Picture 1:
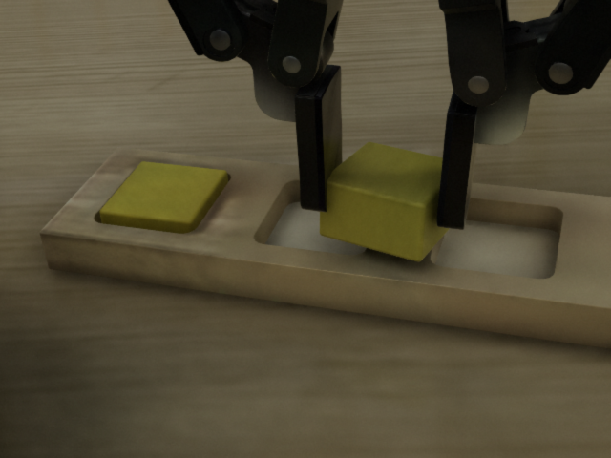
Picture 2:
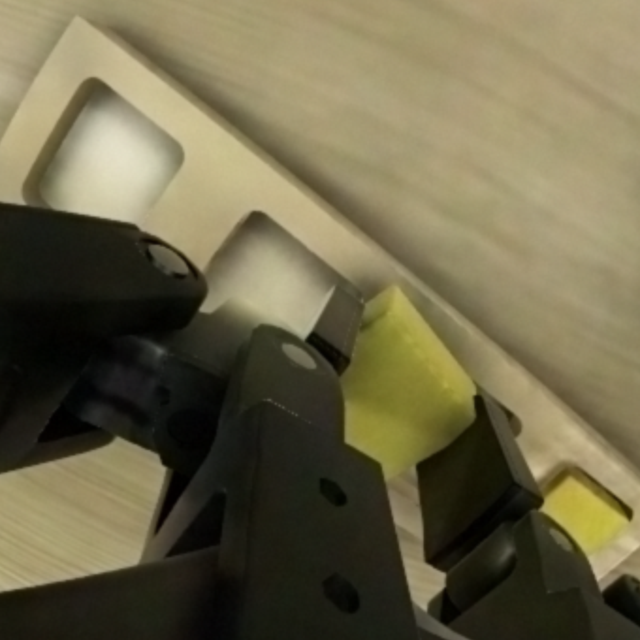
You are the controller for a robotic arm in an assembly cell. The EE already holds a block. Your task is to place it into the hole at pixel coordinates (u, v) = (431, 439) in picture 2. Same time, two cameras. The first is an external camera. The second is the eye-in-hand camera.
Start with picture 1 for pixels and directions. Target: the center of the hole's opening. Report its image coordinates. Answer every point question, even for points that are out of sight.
[323, 214]
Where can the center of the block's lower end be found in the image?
[391, 226]
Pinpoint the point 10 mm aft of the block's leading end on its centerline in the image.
[392, 195]
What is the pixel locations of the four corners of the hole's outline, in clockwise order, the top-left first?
[287, 178], [391, 188], [363, 256], [249, 242]
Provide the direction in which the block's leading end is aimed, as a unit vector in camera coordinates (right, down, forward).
[-0.01, 0.88, 0.48]
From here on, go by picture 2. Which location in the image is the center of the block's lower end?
[382, 371]
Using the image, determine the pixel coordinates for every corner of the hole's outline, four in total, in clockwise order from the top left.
[430, 347], [528, 425], [432, 516], [333, 450]
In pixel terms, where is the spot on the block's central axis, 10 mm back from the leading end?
[378, 393]
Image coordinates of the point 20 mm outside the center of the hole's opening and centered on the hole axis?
[440, 486]
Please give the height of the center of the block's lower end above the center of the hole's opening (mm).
3.8
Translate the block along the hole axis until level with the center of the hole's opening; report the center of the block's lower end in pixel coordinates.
[382, 365]
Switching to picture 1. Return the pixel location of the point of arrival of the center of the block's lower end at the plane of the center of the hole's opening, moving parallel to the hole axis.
[391, 237]
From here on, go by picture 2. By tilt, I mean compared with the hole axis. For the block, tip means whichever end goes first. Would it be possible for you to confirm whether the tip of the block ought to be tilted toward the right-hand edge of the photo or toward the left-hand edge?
It ought to be tilted toward the left-hand edge.
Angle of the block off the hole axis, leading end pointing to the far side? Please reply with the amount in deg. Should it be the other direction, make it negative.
-2
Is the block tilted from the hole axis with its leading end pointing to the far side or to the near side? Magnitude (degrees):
2 degrees to the near side
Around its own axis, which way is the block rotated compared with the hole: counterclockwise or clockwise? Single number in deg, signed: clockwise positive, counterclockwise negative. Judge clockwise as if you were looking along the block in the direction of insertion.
12
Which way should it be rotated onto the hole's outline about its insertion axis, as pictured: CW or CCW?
CCW
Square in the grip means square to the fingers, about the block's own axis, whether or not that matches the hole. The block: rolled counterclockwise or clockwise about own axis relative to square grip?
clockwise
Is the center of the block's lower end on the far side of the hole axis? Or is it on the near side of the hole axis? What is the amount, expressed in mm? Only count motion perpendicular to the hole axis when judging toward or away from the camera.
21.5 mm to the near side
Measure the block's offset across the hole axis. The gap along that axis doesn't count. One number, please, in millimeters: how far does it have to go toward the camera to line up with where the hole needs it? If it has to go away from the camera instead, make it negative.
-21.5 mm
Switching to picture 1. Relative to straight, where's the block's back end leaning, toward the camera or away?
It's leaning away from the camera.
